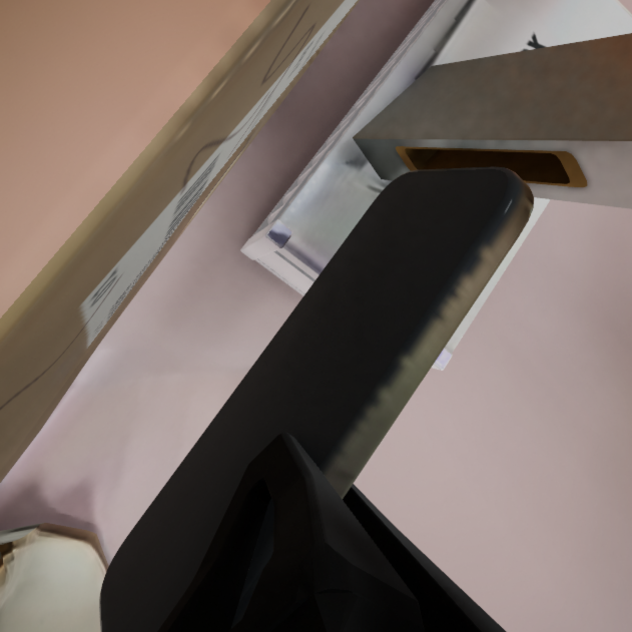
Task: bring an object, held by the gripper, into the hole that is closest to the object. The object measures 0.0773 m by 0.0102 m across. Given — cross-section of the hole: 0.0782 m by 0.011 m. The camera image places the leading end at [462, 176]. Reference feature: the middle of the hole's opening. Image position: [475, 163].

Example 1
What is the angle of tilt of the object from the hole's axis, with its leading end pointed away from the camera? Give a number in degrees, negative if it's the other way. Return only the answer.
-5

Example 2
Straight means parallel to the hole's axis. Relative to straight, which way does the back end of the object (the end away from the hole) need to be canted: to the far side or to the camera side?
Camera side

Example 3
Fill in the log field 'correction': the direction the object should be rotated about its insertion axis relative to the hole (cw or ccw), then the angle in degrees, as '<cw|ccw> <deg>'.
cw 6

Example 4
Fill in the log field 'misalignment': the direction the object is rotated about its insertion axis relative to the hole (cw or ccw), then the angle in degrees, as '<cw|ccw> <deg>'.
ccw 6

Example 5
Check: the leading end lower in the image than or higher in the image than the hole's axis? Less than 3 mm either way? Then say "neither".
neither

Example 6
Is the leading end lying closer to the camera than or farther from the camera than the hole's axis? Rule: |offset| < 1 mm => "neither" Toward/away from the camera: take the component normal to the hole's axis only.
Closer

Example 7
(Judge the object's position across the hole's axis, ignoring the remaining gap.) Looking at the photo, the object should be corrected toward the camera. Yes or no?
No

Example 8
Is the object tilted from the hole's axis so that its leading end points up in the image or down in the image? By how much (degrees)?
Up, 9 degrees

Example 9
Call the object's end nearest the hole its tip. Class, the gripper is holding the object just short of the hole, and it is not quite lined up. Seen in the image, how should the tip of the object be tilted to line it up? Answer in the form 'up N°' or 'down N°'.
down 9°

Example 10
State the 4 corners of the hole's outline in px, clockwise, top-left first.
[402, 148], [556, 153], [572, 184], [417, 171]

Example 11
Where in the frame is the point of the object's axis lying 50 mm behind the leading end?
[369, 306]

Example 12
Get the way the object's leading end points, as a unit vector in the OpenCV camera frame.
[0.57, -0.80, 0.19]

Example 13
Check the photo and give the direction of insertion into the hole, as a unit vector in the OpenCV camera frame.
[0.68, -0.68, 0.27]

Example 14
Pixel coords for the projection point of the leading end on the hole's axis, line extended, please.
[456, 182]

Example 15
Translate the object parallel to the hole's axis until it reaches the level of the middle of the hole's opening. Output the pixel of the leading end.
[482, 156]
